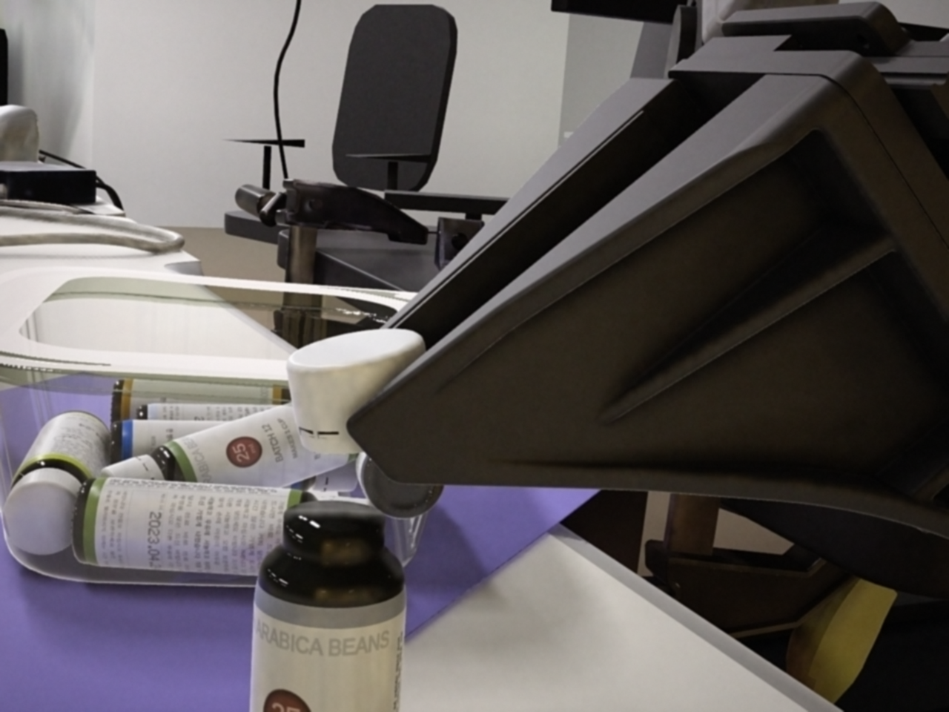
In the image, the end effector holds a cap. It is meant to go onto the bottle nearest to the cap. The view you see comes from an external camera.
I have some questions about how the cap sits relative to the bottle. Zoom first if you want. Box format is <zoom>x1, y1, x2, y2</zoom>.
<zoom>140, 220, 490, 570</zoom>
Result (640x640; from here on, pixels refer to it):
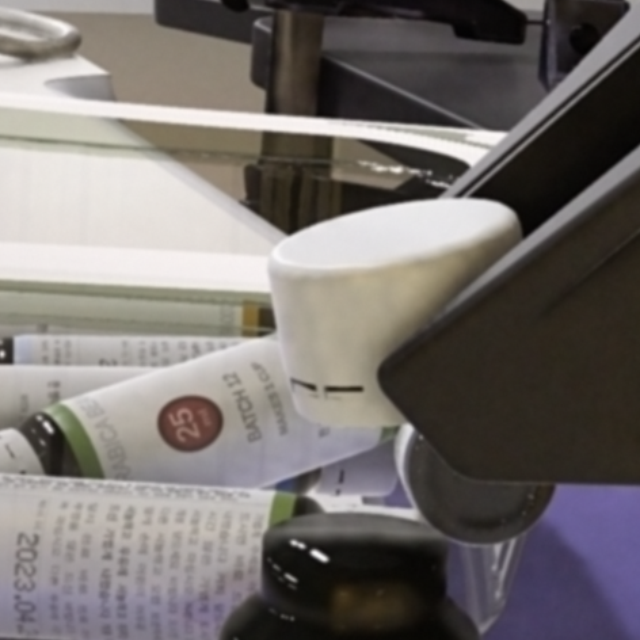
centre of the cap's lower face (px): [418, 384]
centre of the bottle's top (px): [356, 540]
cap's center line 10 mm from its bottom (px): [398, 271]
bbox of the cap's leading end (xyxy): [294, 343, 542, 429]
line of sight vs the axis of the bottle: 72 degrees
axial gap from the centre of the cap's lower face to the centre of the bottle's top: 14.6 mm
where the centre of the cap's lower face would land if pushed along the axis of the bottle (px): [409, 550]

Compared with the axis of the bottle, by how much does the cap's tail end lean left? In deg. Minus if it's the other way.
+13

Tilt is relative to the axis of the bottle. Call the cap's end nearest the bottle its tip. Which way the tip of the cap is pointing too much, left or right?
It points too much to the right.

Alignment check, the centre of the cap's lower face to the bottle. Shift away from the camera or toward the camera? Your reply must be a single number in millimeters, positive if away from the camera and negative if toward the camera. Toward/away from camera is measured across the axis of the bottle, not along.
+2.1

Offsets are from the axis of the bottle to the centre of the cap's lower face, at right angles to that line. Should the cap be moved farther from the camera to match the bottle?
Yes

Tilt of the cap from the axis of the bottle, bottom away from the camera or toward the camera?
away

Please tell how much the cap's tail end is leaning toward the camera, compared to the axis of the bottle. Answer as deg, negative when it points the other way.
+3
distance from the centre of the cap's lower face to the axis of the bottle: 5.0 mm
